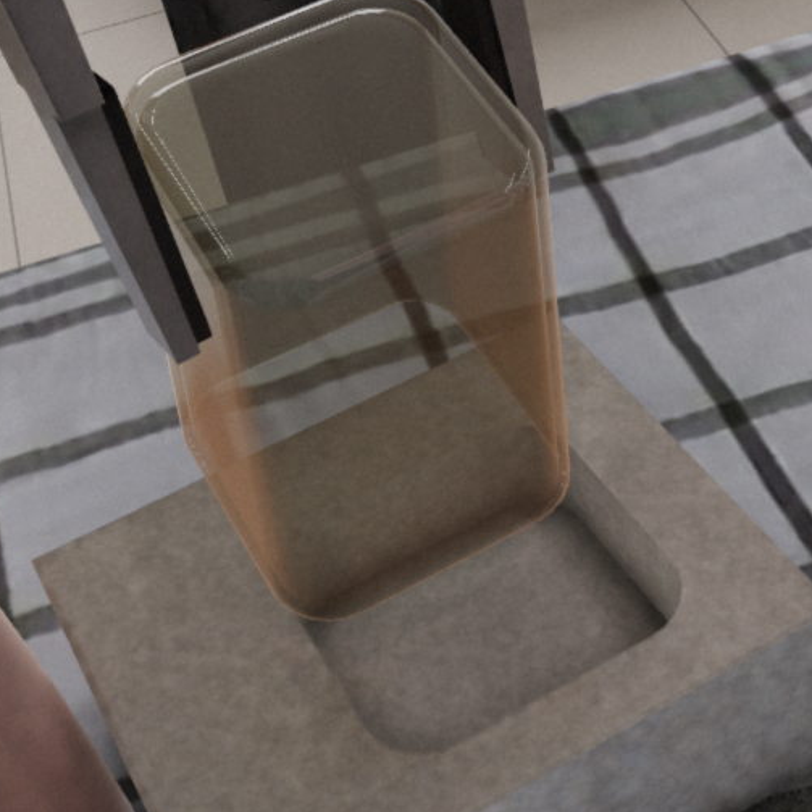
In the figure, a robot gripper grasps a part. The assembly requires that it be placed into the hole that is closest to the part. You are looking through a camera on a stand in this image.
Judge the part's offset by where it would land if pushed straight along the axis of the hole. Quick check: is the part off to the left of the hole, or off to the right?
It's off to the left.
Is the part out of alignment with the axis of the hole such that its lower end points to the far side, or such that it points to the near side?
Far side
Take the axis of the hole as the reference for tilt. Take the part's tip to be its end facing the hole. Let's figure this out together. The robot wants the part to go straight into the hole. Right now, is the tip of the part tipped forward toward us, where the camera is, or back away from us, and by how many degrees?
Back away from us, 13.0 degrees.
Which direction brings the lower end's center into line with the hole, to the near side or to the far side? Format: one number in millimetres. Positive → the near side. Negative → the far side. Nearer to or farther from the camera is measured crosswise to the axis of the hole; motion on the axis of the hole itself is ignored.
31.2
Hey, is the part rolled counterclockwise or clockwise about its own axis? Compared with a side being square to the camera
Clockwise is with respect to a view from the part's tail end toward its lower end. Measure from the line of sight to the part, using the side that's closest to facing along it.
Counterclockwise
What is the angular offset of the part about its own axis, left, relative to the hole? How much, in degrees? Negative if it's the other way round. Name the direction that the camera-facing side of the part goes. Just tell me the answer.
-0.9
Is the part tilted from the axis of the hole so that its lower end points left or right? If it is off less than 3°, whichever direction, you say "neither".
Left
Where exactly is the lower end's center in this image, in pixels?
(374, 448)
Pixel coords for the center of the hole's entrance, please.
(473, 574)
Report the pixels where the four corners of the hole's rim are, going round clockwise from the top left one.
(254, 548), (536, 407), (709, 603), (395, 778)
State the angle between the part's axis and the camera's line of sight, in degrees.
33.9
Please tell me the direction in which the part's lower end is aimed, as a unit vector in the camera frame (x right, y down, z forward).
[-0.01, 0.60, 0.80]
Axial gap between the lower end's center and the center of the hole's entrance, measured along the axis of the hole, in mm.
9.5 mm
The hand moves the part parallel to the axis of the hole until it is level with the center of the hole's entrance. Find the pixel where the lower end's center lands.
(383, 480)
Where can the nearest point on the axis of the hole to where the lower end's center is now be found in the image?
(464, 541)
